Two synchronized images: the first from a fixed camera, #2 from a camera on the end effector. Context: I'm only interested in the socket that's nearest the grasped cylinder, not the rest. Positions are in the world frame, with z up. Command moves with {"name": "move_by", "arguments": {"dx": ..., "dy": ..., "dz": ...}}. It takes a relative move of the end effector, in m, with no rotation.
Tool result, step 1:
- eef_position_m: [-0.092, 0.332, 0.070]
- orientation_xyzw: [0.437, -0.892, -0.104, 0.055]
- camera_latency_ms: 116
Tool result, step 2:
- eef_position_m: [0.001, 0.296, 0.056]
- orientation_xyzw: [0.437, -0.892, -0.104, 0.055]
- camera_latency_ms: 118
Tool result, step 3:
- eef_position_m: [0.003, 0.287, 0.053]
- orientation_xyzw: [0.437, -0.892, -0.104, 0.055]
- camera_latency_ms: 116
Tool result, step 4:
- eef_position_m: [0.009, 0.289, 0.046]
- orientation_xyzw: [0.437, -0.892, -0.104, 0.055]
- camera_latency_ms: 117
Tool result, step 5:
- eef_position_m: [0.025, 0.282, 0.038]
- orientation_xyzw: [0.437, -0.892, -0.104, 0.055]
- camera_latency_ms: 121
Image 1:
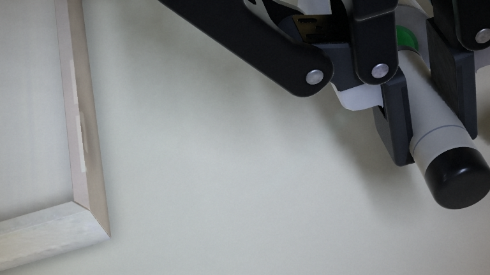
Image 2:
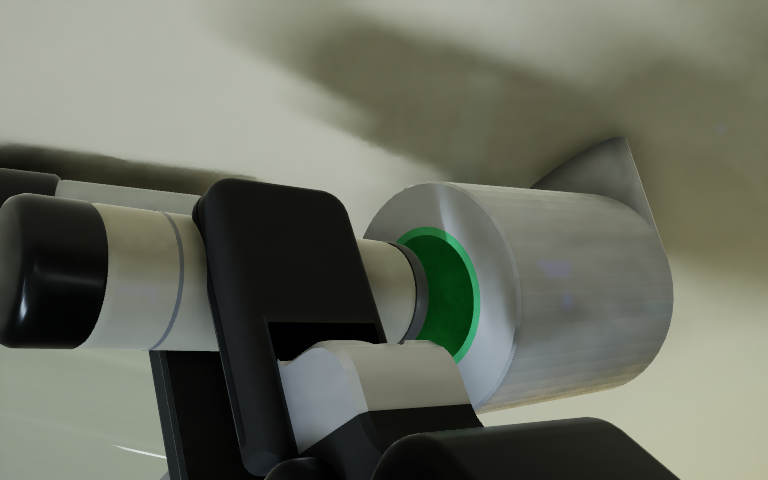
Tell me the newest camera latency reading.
121 ms
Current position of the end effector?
[0.025, 0.282, 0.038]
